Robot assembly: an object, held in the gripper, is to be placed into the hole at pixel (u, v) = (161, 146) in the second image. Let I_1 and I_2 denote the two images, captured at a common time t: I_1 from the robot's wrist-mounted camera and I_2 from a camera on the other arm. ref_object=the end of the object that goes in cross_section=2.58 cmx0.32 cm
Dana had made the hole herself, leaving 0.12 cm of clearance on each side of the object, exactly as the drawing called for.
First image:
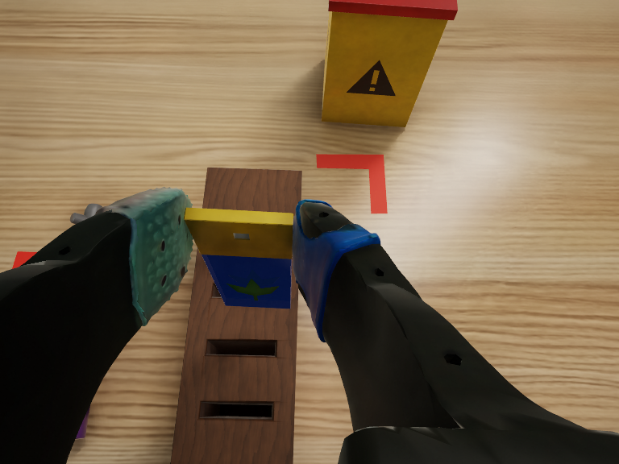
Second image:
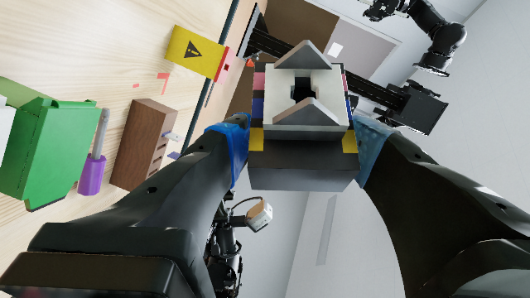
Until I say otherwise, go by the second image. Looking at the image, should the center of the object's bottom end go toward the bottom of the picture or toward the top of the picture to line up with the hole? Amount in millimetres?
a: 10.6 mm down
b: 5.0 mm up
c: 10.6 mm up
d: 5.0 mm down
b

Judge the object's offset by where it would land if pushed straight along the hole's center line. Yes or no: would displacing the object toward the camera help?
Yes

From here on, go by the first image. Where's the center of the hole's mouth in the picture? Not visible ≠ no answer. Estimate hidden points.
(245, 291)

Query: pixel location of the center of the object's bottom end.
(258, 303)

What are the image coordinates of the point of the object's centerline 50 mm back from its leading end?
(247, 256)

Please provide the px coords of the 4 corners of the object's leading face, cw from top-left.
(226, 298), (291, 301), (290, 309), (225, 305)

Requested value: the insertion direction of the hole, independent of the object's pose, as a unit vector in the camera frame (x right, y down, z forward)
[-0.04, 0.38, 0.93]

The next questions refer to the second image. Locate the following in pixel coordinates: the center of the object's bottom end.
(170, 153)

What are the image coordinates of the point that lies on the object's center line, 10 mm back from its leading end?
(176, 155)

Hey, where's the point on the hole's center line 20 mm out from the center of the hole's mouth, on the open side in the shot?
(173, 151)

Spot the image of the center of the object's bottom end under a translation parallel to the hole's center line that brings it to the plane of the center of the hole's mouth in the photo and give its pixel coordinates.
(162, 150)

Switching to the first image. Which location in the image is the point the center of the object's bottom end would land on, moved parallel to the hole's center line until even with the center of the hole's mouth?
(260, 311)
